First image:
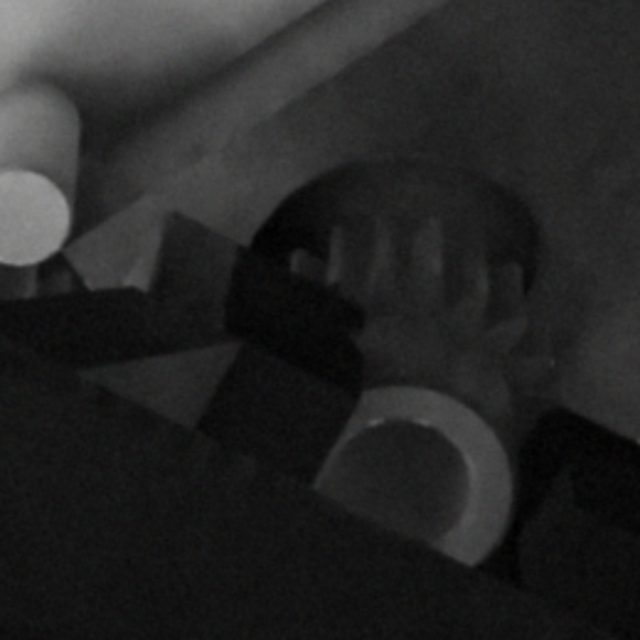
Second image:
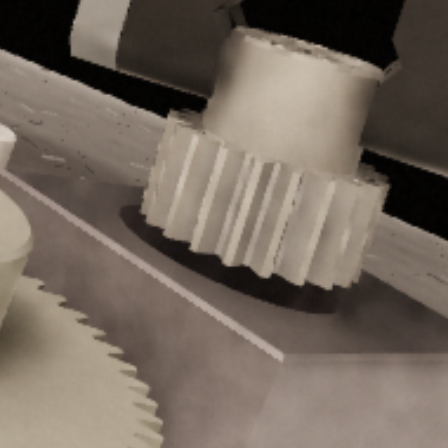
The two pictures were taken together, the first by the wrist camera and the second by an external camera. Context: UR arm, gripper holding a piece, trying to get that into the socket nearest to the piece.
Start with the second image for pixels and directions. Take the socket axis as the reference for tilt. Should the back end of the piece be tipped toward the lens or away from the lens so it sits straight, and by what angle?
Away from the lens, 2°
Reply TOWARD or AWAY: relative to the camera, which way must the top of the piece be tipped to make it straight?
AWAY
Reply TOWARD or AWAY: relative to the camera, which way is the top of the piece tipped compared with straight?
TOWARD
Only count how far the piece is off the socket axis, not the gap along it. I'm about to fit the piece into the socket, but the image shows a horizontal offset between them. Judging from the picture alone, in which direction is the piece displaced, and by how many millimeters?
Right, 1 mm.
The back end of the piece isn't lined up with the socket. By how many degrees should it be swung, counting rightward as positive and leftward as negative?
+5°
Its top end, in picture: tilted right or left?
left
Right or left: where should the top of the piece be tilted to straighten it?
right
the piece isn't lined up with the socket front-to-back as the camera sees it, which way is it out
forward, toward the camera
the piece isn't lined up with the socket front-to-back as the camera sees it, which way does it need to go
back, away from the camera
